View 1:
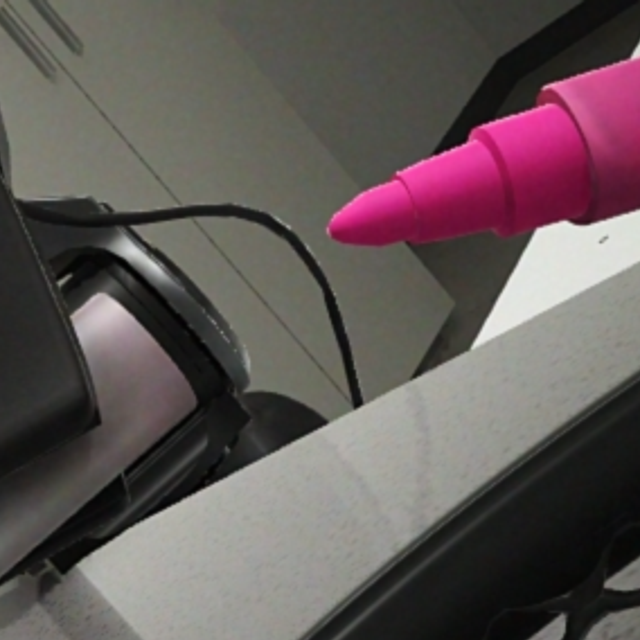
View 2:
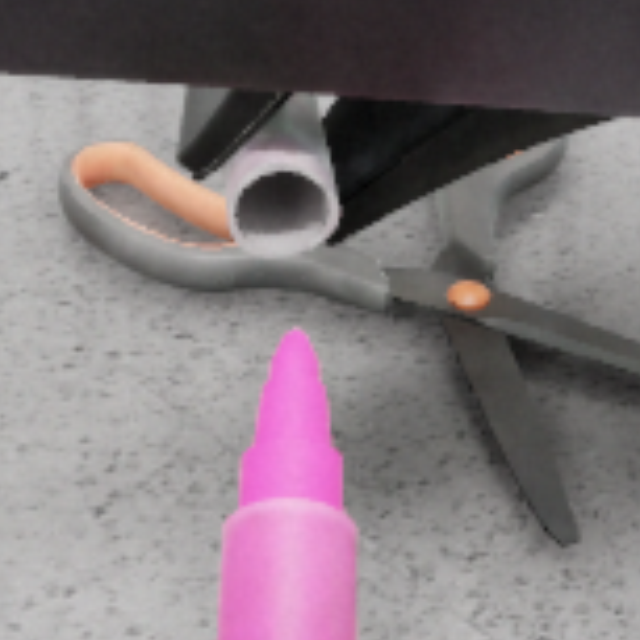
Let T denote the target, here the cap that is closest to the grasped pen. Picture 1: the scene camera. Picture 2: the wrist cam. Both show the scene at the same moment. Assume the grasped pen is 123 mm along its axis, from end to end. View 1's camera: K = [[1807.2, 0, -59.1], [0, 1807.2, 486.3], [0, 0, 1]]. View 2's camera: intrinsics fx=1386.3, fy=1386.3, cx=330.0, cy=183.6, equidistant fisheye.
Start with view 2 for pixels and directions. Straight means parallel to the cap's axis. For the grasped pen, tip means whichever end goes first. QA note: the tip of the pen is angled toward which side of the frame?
Right
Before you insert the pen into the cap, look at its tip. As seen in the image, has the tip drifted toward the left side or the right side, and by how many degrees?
The right side, 9 degrees
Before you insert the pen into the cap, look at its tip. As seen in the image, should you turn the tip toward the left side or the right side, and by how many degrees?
The left side, 9 degrees
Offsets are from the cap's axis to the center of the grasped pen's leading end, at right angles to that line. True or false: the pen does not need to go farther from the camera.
True
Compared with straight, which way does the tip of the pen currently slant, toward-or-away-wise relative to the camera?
Toward the camera
